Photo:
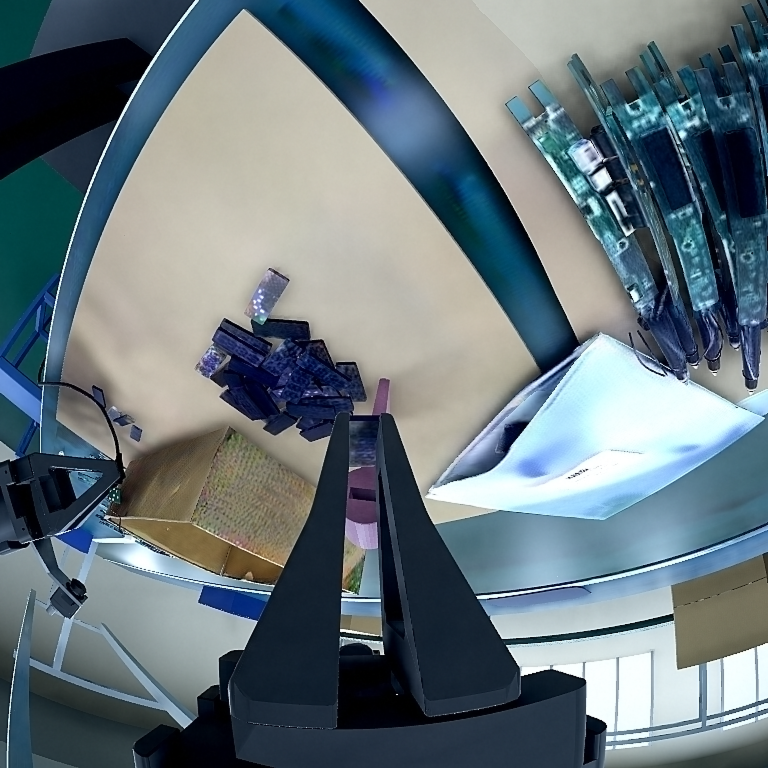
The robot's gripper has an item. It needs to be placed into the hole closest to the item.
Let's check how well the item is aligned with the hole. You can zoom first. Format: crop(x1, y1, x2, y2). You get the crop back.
crop(300, 380, 430, 510)
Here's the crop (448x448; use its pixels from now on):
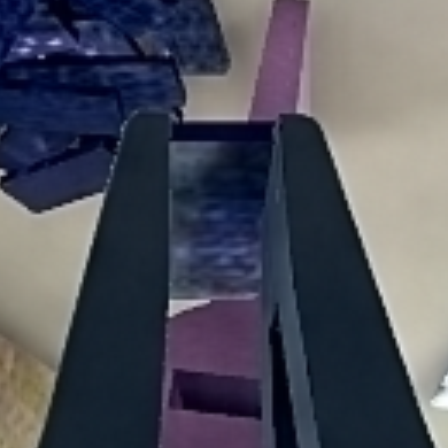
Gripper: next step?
Tilt the item's tail end 6.2° to the left, pivoting on its leading end. Turn it 11.6° clockwise, as seen from its tail end. Shift the item 1.7 mm nearer to the camera. Then slide it straight in.
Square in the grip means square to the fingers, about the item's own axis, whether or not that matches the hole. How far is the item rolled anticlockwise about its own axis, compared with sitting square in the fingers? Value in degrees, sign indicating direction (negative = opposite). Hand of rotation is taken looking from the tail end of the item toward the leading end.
+1.8
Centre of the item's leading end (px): (206, 290)
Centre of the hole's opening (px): (226, 395)
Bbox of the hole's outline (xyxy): [166, 369, 286, 421]
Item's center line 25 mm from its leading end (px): (219, 149)
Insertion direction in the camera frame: [0.01, 0.66, 0.75]
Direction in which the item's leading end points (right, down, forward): [-0.10, 0.65, 0.75]
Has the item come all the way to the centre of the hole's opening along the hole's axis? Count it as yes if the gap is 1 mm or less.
No
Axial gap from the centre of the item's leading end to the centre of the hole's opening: 22.3 mm
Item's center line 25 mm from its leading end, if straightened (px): (187, 148)
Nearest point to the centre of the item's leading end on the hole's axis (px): (214, 304)
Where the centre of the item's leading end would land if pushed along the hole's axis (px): (219, 382)
